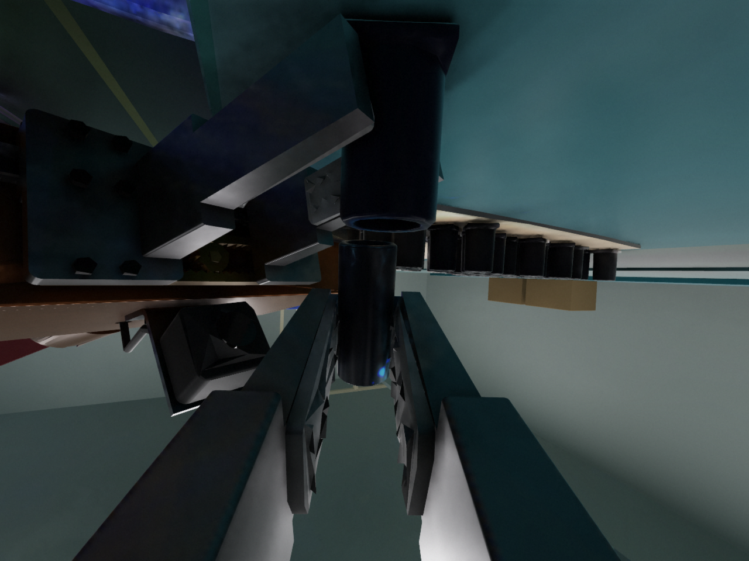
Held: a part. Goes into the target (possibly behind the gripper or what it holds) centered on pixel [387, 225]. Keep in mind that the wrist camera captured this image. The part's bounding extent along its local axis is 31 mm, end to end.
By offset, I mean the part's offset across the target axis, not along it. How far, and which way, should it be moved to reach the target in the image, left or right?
3.7 mm right
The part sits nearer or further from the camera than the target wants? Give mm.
Further, 3.0 mm.
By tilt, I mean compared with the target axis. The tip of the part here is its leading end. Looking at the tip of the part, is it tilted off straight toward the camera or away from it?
Toward
